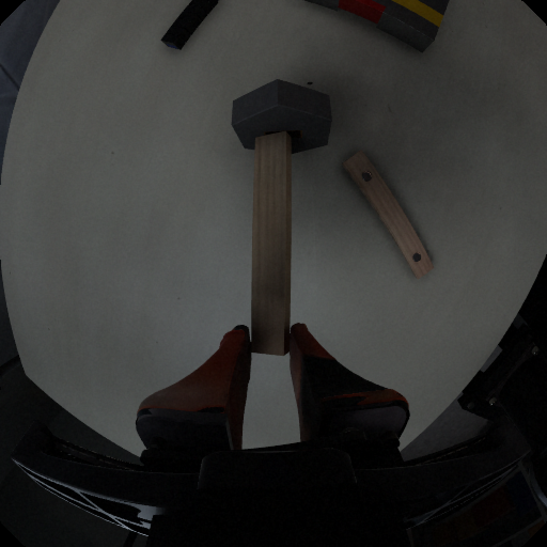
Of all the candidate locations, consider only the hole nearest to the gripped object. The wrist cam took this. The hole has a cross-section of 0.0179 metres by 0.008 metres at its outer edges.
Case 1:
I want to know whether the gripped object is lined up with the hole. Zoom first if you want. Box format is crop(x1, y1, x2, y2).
crop(210, 120, 370, 280)
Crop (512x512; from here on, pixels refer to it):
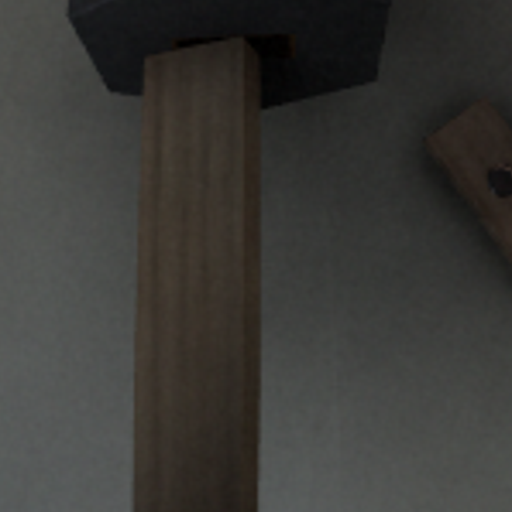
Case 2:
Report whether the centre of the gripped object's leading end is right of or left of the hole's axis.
Left
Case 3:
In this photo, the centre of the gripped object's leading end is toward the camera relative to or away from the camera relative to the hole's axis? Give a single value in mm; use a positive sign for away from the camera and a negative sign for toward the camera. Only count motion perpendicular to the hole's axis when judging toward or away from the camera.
-0.2
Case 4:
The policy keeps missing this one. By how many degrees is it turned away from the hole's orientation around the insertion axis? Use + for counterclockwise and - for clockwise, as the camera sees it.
18°
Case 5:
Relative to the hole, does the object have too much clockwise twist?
No.
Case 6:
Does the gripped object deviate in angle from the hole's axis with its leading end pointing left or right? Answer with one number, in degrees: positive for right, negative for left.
+1
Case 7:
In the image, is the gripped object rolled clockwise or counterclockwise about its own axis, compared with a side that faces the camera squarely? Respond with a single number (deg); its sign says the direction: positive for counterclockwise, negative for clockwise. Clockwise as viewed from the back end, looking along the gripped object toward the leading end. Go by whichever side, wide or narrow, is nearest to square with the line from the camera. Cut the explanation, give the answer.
+25
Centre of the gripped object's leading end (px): [201, 55]
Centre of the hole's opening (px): [234, 48]
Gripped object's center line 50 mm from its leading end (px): [198, 355]
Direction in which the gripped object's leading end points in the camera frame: [0.01, -1.00, -0.01]
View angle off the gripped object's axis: 60°
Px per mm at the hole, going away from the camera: 2.9
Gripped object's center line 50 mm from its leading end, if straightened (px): [202, 356]
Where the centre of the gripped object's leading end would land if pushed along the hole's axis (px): [201, 48]
